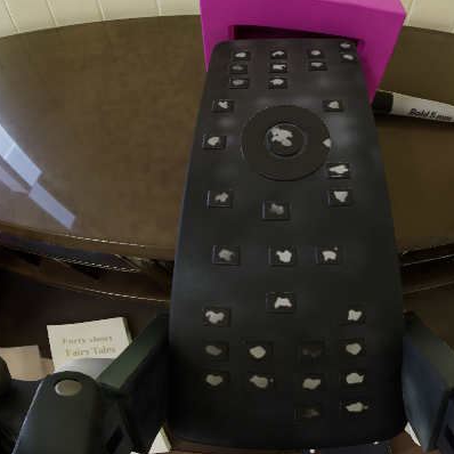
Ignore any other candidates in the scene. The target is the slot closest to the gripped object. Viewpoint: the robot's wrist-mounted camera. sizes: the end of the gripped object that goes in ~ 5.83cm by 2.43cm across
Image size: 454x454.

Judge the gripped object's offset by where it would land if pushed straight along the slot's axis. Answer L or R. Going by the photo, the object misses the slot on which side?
L

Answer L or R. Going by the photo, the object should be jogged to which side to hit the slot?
R

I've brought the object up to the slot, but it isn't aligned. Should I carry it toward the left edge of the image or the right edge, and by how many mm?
The right edge, 4.1 mm

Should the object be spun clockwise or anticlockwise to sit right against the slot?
clockwise

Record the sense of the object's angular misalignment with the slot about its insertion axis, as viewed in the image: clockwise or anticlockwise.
anticlockwise

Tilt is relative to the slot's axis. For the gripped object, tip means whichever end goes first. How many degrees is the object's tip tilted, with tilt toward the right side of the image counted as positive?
-5°

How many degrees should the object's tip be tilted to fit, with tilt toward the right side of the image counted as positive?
5°

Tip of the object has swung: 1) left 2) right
1

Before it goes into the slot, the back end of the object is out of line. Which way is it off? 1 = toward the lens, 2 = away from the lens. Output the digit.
2

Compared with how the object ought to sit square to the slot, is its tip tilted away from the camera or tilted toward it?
Toward it

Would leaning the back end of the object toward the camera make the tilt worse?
No
